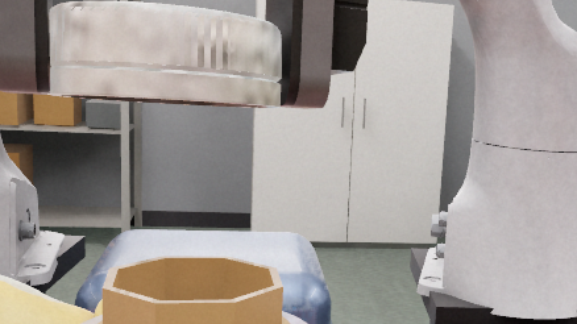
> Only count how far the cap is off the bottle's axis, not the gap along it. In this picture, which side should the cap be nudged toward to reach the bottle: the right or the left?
It should be nudged toward the right.
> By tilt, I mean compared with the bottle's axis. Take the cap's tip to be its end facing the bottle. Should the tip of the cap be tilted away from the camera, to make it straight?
Yes
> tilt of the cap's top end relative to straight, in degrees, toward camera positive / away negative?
-5.6°
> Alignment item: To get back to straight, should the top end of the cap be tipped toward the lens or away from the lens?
The top end should be tipped 5.6° toward the lens.
